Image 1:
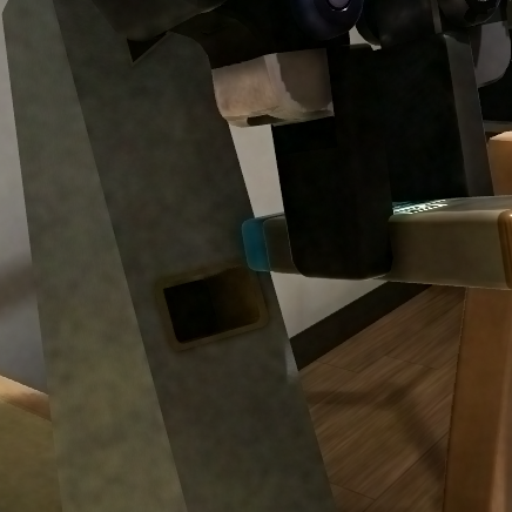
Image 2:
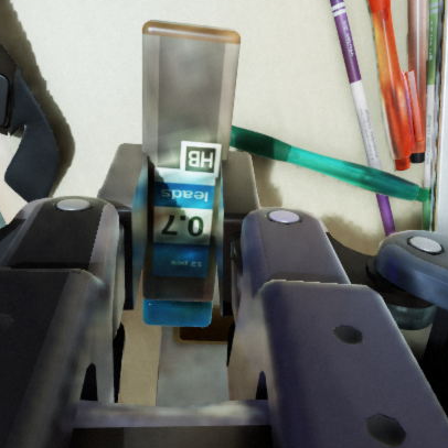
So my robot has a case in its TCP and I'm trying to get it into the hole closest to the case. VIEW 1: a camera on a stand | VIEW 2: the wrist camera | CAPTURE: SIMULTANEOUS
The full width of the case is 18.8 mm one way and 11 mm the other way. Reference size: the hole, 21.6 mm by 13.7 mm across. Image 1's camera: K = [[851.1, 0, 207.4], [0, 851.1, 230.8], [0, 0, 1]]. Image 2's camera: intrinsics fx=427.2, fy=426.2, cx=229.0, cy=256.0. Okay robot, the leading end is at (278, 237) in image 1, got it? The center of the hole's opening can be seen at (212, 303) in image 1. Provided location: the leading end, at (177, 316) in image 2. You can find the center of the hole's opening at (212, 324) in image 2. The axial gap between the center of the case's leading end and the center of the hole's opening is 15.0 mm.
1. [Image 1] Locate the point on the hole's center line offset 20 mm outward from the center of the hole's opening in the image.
(253, 290)

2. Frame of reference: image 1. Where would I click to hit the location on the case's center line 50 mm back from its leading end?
(441, 238)

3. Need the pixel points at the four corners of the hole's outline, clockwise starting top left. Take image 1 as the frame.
(161, 284), (245, 263), (261, 321), (178, 345)

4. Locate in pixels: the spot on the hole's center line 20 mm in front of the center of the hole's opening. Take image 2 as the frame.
(219, 282)

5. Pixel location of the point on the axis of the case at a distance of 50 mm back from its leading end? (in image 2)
(186, 143)

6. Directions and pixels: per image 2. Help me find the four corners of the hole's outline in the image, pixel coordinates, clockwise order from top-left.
(180, 306), (243, 309), (247, 342), (179, 340)

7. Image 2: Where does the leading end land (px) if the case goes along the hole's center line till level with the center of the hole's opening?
(175, 347)

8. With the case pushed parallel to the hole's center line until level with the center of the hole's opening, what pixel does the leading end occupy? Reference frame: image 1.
(246, 250)

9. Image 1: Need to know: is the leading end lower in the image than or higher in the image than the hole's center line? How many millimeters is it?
higher, 9 mm

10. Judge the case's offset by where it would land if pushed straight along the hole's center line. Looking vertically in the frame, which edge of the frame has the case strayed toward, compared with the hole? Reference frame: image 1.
The top edge

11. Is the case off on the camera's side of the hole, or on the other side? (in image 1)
the other side

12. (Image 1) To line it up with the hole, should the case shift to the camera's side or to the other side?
the camera's side

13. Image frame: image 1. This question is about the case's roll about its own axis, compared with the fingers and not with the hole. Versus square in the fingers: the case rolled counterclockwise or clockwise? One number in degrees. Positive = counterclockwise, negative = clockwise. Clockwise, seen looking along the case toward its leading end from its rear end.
0

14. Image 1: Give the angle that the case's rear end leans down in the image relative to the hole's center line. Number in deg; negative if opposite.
12

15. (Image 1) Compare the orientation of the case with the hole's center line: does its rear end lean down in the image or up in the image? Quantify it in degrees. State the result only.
down, 12°

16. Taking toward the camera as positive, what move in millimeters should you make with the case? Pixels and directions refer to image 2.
-11 mm

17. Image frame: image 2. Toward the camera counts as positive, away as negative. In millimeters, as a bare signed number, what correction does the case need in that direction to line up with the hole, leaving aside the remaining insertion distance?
-11
